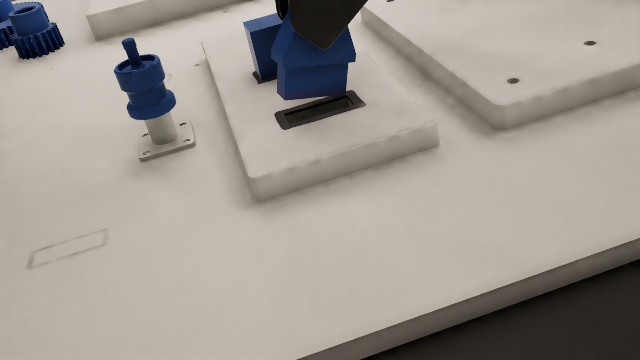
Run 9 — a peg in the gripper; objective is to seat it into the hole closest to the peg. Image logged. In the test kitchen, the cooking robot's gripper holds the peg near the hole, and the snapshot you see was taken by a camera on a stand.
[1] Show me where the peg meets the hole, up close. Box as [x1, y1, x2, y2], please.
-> [230, 20, 360, 150]
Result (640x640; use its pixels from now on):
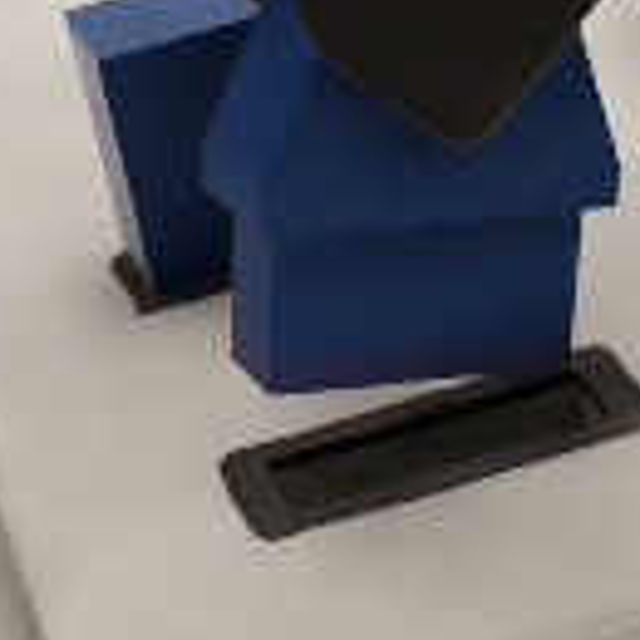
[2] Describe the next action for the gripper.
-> Swing the peg's top 14.2° left and 3.9° closer to the camera, pivoting on its bottom. Twist it 8.2° clockwise, as seen from its top. Shift the peg 1 mm right and 3 mm closer to the camera. Then push it straight in.
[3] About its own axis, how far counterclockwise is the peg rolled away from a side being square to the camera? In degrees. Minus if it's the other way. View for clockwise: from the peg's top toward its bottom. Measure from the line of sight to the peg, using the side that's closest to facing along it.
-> +24.0
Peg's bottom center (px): (401, 362)
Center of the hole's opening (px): (436, 440)
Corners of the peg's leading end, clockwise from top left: (229, 357), (523, 328), (572, 366), (269, 398)
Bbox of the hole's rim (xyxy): [261, 368, 616, 516]
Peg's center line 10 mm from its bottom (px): (409, 192)
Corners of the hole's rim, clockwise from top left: (261, 463), (575, 368), (616, 417), (290, 516)
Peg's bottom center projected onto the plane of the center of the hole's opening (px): (414, 424)
